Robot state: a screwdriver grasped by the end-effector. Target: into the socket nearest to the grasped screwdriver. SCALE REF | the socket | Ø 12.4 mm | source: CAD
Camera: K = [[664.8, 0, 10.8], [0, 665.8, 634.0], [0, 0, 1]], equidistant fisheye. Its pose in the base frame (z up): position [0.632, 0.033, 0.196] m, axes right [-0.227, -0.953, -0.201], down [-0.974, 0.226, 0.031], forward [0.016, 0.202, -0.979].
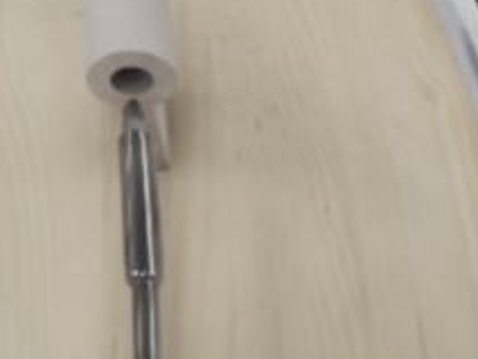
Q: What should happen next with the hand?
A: Swing the screwdriver's tail end 4° closer to the camera, pivoting on its leading end. Shift the screwdriver 2.0 mm closer to the camera. Then guide it straight in.

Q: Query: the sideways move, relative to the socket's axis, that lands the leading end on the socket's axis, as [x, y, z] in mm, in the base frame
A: [-0.1, -0.3, 2.0]

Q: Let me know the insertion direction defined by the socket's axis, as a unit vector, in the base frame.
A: [0.96, -0.28, 0.00]
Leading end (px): (132, 101)
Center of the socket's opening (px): (132, 80)
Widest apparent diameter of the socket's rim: 44 px
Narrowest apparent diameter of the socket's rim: 28 px
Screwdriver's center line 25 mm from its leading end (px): (137, 167)
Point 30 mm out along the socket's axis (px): (135, 154)
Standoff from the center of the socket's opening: 7.0 mm
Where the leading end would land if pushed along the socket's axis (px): (131, 85)
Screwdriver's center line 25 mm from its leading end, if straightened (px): (135, 164)
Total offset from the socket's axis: 2.0 mm
